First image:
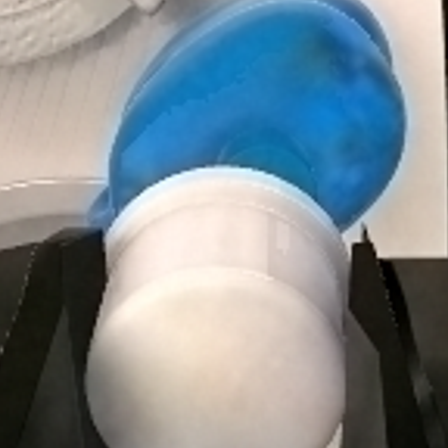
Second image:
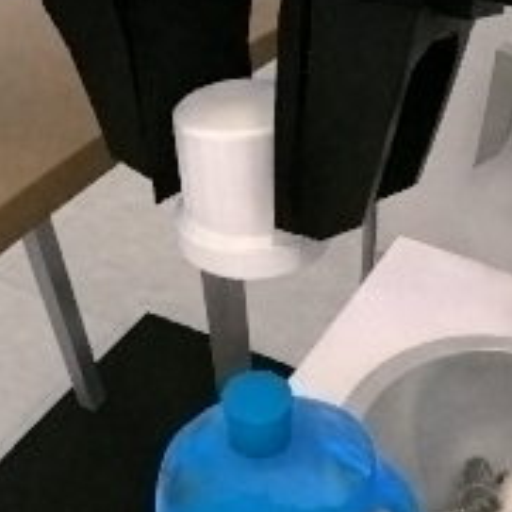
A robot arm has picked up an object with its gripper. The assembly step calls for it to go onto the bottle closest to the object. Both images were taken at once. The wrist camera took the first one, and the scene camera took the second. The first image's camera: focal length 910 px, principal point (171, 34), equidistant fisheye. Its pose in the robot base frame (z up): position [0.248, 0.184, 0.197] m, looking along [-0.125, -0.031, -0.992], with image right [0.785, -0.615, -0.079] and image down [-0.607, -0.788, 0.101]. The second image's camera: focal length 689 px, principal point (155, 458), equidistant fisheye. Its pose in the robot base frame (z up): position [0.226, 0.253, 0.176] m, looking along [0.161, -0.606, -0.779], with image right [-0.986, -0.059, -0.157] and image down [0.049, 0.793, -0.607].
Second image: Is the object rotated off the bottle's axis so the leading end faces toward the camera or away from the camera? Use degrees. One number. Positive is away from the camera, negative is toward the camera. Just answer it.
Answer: 2
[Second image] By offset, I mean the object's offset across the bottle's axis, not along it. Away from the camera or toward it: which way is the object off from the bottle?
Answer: toward
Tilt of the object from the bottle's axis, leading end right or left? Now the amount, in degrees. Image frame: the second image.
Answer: Right, 1°
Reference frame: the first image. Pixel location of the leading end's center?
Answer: (223, 290)
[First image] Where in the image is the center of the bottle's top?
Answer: (264, 195)
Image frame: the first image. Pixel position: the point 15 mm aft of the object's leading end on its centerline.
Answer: (219, 350)
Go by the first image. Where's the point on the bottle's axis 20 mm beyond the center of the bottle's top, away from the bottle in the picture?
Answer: (267, 238)
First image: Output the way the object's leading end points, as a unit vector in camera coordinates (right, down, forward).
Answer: [0.08, -0.06, 0.99]
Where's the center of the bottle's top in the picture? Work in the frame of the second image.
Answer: (257, 395)
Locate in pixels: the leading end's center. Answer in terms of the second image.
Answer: (256, 232)
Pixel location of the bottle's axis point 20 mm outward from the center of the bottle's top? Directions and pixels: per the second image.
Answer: (252, 324)
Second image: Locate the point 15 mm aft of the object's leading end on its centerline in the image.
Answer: (247, 152)
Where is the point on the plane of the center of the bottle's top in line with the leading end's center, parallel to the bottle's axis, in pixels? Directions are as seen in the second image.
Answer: (268, 413)
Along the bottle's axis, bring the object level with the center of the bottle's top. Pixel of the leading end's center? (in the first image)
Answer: (230, 175)
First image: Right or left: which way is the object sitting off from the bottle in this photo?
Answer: left
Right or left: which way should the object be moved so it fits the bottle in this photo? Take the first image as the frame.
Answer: right
